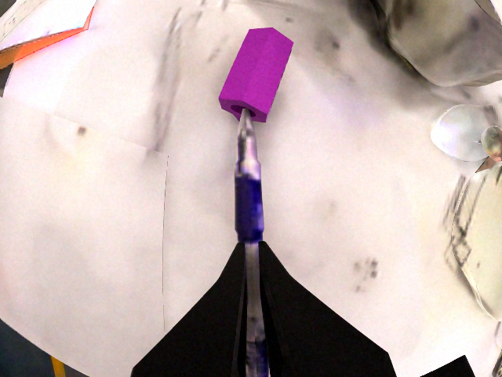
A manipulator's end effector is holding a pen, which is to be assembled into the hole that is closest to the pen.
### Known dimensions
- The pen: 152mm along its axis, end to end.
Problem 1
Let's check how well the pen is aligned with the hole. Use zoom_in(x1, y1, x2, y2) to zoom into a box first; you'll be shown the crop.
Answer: zoom_in(150, 70, 280, 200)
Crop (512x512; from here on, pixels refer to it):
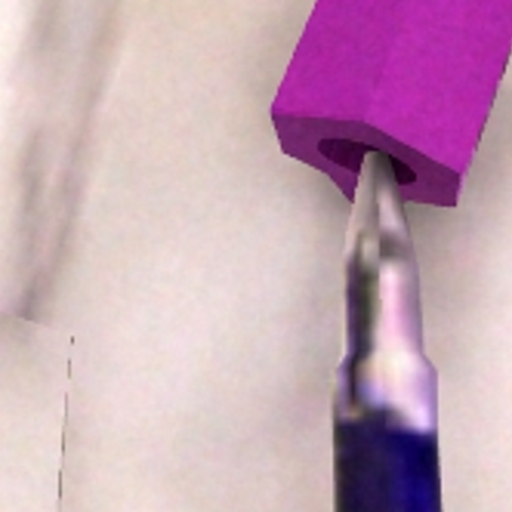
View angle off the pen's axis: 70°
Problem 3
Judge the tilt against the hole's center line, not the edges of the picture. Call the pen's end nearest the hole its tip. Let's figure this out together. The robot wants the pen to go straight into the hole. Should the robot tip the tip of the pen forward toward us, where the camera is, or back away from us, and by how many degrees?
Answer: Forward toward us, 4 degrees.
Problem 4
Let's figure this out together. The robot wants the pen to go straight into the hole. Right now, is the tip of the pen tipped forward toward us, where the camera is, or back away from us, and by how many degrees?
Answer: Back away from us, 4 degrees.
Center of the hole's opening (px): x=366, y=162
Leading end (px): x=376, y=154
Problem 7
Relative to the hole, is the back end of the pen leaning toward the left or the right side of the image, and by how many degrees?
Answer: Toward the right side, 21 degrees
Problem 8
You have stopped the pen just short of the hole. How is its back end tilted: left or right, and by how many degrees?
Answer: Right, 21°
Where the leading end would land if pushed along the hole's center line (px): x=378, y=148
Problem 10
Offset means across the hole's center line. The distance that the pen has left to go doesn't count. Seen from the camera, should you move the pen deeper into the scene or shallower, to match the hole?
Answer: Deeper
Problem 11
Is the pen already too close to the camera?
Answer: Yes
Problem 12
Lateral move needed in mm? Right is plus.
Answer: -1 mm
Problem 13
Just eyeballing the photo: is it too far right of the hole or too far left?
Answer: It's too far right.
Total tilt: 22°
